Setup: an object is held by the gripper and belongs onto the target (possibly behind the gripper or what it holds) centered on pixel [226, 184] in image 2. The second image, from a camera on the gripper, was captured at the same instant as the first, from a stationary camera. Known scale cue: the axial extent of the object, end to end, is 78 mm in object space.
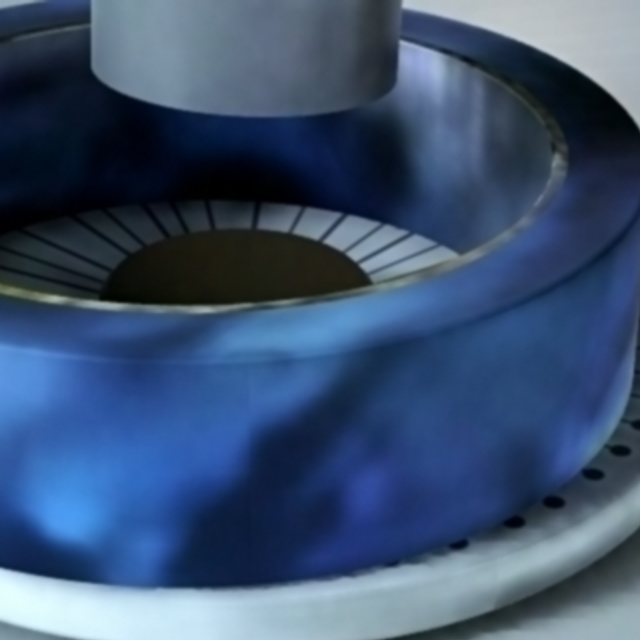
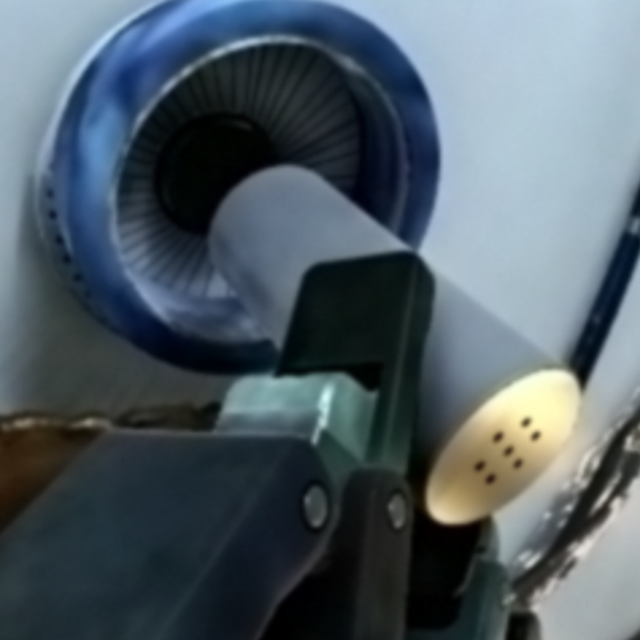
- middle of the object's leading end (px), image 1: (244, 68)
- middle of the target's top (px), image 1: (238, 284)
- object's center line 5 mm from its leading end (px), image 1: (246, 20)
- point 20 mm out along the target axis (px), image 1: (235, 109)
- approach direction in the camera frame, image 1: [-0.02, 0.85, 0.53]
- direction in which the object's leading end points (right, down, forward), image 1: [-0.06, 0.89, 0.45]
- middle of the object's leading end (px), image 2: (274, 230)
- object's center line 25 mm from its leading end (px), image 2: (330, 286)
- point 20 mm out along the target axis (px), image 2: (258, 214)
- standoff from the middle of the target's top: 22.7 mm
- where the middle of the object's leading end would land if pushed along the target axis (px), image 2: (237, 195)
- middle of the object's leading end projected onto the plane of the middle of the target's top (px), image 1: (246, 267)
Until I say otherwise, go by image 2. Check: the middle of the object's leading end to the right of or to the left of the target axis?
right
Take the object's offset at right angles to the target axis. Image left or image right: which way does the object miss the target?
Image right
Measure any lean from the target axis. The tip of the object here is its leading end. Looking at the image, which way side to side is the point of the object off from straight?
Left
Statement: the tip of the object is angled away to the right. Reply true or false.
false
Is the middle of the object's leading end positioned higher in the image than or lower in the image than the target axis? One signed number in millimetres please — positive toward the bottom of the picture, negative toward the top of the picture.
3.4
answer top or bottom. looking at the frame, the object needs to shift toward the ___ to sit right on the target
top
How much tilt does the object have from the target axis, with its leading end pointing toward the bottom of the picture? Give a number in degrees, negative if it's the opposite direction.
-5.0
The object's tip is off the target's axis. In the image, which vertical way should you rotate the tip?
Down
